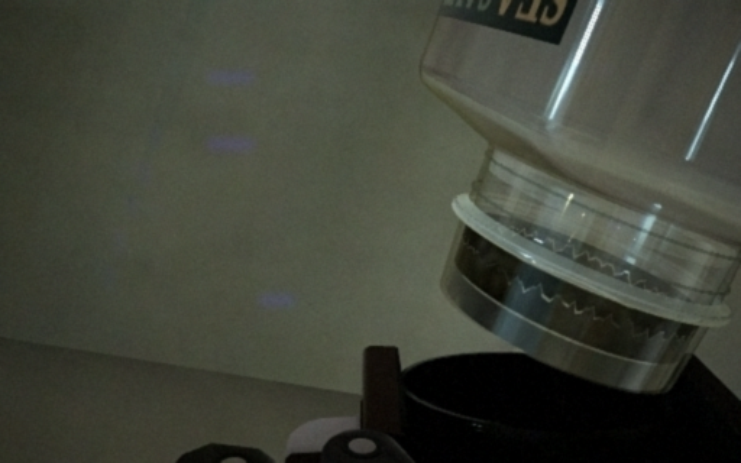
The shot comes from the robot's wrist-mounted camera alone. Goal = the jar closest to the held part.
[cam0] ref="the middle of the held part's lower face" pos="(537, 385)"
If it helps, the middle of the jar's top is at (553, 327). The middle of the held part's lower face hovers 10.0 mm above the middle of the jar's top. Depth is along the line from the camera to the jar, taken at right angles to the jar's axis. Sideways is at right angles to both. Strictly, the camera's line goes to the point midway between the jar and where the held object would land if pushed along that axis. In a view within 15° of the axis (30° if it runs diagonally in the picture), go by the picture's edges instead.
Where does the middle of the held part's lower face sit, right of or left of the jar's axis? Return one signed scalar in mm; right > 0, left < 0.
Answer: 1.6
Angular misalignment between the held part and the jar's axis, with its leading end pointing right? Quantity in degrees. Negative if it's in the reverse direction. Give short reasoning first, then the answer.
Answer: Leading end at (537, 385)
10 mm back along its center line: (534, 435)
If it were straight, that would be at (517, 429)
The difference has a component of 18.7 px right
At about 5.34 px/mm, that's 18.7 / 5.34 = 3.5 mm
Its rear end leans asin(3.5 / 10) = 20° that way, so its leading end points left
So: -20
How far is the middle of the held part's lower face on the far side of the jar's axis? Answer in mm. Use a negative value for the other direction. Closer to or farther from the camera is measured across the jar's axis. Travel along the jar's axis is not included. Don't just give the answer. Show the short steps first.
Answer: Leading end at (537, 385), jar at (553, 327)
Gap along the axis ≈ 10.0 mm
Pushed straight on, it lands at (557, 339)
Its miss has a component of 9.5 px towards the camera
Scale that way ≈ 1.37 px/mm
Offset = 9.5 / 1.37 = 6.9 mm
So: -6.9
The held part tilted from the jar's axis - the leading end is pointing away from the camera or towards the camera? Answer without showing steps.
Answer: Away
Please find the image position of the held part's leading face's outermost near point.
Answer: (515, 428)
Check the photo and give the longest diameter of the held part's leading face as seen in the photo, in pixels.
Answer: 295 px
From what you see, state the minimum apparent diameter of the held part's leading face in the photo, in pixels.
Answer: 78 px
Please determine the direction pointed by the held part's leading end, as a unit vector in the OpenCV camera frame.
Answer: [0.03, -1.00, -0.09]
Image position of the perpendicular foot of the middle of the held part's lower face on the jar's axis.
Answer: (534, 371)
